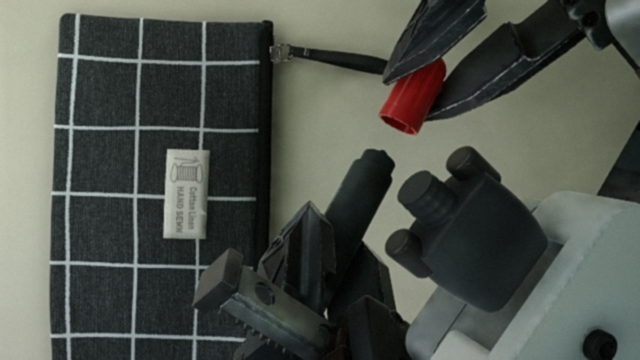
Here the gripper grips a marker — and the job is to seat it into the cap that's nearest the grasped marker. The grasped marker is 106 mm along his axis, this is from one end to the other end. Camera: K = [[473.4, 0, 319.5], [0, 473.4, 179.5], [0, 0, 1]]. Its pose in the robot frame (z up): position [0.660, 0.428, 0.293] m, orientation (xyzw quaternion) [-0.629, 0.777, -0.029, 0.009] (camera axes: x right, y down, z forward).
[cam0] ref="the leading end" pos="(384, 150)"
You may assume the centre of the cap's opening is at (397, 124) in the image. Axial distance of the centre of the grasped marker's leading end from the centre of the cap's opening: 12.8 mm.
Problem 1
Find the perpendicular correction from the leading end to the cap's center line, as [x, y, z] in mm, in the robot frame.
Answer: [0.1, 0.1, 0.7]

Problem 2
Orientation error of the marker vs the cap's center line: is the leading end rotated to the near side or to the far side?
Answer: far side

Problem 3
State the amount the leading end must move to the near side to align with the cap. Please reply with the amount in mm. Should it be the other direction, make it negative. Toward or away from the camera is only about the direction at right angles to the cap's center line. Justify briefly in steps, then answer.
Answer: Leading end at (384, 150), cap at (397, 124)
Gap along the axis ≈ 12.8 mm
Pushed straight in, it lands at (397, 125)
Its miss has a component of 0.3 px to the far side
Scale that way ≈ 0.5 px/mm
Offset = 0.3 / 0.5 = 0.6 mm
Final answer: +0.6

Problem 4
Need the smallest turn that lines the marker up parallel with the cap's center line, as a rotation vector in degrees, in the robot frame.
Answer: [-13, -16, 2]

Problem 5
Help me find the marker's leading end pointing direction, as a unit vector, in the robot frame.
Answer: [0.70, -0.64, -0.33]

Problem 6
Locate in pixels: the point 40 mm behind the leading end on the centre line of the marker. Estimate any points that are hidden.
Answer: (343, 226)

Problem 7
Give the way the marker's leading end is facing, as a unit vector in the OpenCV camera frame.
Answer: [0.47, -0.79, 0.39]

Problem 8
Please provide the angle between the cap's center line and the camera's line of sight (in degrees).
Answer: 77 degrees

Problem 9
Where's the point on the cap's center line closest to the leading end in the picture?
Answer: (383, 150)

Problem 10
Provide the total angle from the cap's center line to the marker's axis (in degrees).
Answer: 20 degrees
